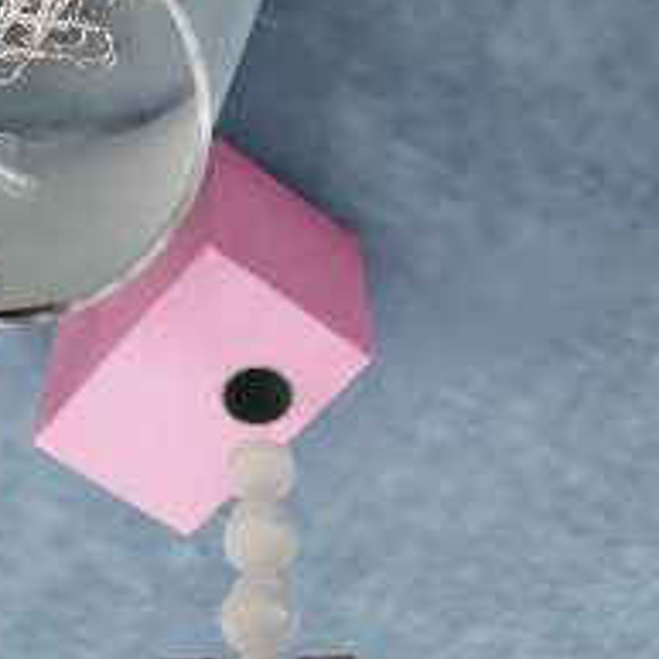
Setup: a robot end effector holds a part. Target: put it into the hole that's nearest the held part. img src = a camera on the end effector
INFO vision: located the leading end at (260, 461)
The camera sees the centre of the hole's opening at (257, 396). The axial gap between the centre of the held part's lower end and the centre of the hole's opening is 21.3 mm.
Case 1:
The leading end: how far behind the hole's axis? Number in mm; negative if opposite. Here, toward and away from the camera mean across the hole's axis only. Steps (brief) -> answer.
Leading end at (260, 461), hole at (257, 396)
Gap along the axis ≈ 21.3 mm
Pushed straight in, it lands at (260, 383)
Its miss has a component of 13.2 px toward the viewer
Scale that way ≈ 4.73 px/mm
Offset = 13.2 / 4.73 = 2.8 mm
Answer: -2.8
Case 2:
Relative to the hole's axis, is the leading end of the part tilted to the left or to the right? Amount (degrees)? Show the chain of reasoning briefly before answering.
Leading end at (260, 461)
30 mm back along its center line: (259, 598)
If it were straight, that would be at (259, 595)
The difference has a component of 0.9 px to the right
At about 7.13 px/mm, that's 0.9 / 7.13 = 0.1 mm
Its back end leans asin(0.1 / 30) = 0° that way
Answer: 0°
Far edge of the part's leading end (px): (259, 487)
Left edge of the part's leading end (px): (225, 461)
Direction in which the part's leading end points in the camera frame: [0.02, -0.57, 0.82]
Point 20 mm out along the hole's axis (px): (256, 469)
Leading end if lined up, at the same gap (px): (256, 475)
